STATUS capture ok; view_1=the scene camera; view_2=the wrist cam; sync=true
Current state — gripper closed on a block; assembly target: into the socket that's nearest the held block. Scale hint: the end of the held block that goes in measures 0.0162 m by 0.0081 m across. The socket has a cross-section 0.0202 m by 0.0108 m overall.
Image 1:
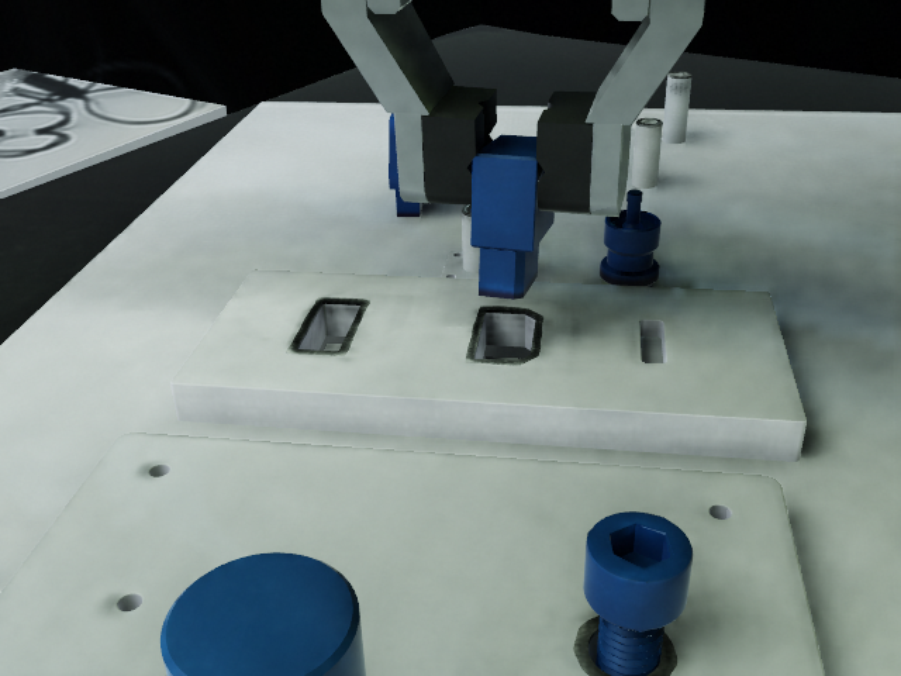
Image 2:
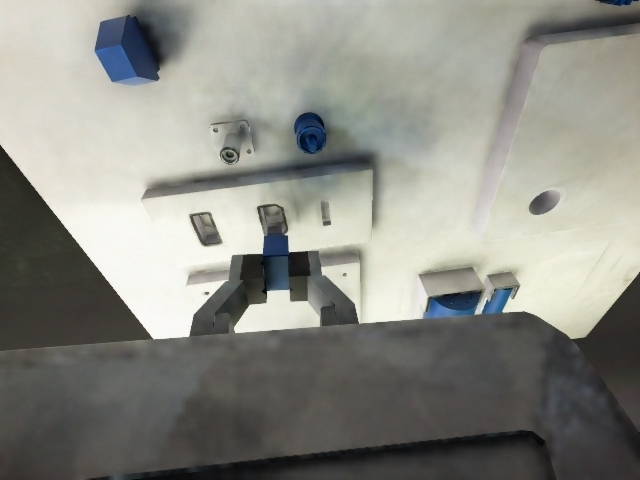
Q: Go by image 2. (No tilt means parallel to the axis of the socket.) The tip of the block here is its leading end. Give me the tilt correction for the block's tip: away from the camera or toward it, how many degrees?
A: Toward the camera, 9°
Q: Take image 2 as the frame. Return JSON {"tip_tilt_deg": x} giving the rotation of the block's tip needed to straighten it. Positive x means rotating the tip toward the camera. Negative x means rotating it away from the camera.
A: {"tip_tilt_deg": 9}
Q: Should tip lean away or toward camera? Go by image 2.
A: toward
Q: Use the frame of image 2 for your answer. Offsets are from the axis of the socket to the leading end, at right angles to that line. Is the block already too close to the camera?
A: No
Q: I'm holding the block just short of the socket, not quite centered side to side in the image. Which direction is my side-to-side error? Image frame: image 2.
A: Rightward.
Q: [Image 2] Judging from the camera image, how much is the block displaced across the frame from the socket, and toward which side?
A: 2.0 mm toward the right
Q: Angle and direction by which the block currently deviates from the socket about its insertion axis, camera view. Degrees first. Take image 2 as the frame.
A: 7° clockwise
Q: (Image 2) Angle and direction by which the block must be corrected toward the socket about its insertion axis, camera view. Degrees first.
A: 7° counterclockwise
